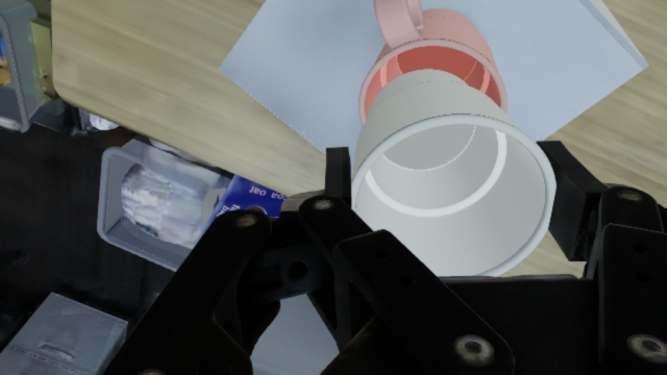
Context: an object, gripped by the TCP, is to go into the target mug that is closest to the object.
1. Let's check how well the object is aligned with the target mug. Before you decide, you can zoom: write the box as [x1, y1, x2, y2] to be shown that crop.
[270, 0, 630, 360]
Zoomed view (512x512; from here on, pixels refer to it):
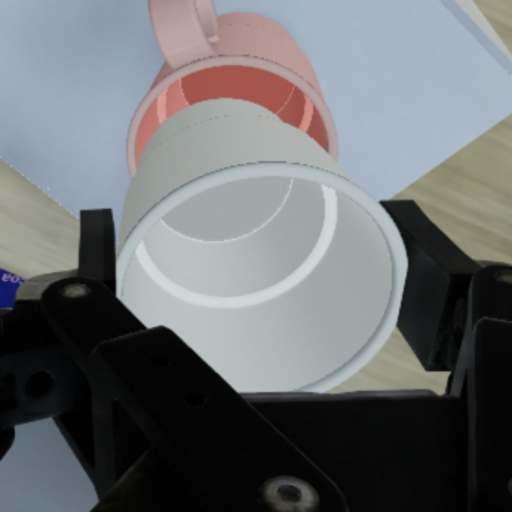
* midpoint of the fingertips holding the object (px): [236, 235]
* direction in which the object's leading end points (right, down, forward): [0.03, -0.52, 0.86]
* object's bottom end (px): [217, 174]

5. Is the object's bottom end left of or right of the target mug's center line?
left

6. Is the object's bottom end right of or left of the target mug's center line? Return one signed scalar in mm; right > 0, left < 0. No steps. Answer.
-2.5
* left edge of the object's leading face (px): [137, 173]

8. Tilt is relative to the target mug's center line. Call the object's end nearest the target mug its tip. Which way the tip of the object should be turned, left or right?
It should be turned to the right.
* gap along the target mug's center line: 9.2 mm
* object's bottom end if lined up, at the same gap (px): [226, 173]
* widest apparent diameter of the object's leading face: 164 px
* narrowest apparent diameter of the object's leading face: 145 px
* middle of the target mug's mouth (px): [228, 158]

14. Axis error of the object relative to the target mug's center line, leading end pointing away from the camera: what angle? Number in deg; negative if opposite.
6

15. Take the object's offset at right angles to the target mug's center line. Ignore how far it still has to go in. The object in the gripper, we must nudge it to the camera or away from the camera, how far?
To the camera, 0.8 mm.

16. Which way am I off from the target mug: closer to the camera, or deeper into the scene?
Deeper into the scene.
